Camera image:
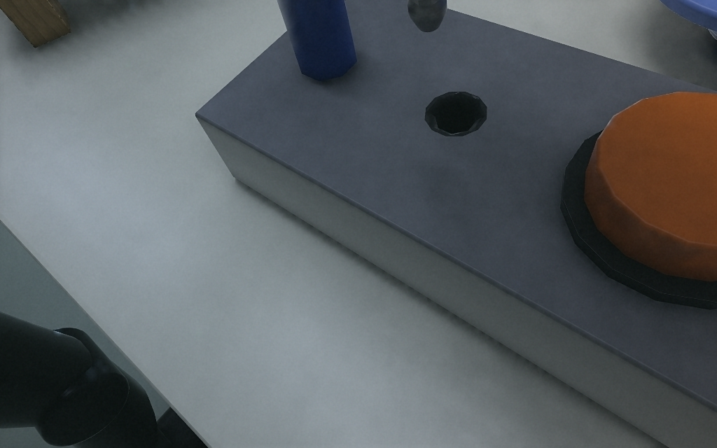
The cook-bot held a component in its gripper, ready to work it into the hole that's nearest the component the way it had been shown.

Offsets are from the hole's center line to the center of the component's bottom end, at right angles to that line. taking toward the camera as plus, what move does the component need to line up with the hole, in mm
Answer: +4.2 mm
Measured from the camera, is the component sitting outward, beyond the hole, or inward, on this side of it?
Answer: Outward
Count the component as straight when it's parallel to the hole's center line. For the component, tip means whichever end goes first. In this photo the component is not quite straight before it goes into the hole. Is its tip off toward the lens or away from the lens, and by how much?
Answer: Away from the lens, 7°
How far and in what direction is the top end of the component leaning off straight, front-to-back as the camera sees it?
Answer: 7° toward the camera
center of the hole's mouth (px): [455, 113]
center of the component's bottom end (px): [429, 24]
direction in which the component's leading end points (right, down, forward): [0.20, 0.41, 0.89]
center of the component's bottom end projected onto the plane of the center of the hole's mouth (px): [433, 102]
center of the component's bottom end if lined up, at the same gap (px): [455, 34]
